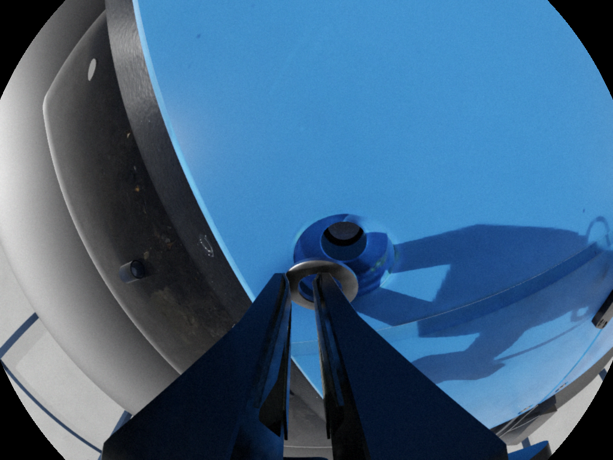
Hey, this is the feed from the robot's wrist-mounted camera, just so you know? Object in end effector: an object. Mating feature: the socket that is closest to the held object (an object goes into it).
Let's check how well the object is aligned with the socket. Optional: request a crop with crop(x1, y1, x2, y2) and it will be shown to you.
crop(240, 110, 470, 340)
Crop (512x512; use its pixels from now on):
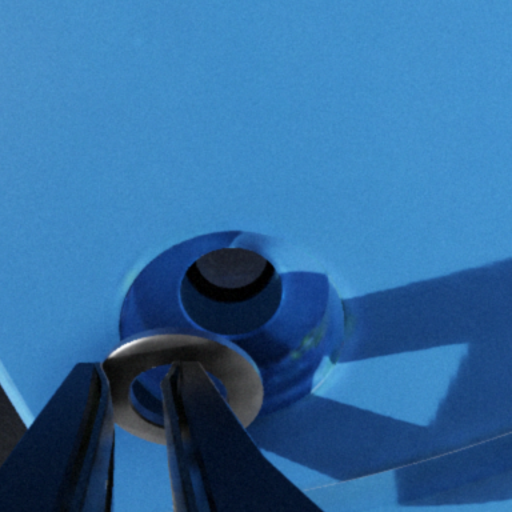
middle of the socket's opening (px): [233, 337]
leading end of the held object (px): [179, 388]
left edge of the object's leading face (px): [98, 383]
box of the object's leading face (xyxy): [97, 325, 262, 438]
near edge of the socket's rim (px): [239, 231]
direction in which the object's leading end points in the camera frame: [0.12, -0.55, 0.82]
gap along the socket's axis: 3.5 mm
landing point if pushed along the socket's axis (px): [180, 376]
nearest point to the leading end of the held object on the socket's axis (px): [233, 349]
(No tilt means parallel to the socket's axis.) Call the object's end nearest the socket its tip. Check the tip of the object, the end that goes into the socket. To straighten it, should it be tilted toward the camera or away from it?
Away from it
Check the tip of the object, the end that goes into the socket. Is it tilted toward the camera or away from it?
Toward the camera
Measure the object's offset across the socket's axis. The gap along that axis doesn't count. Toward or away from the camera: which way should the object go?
Toward the camera
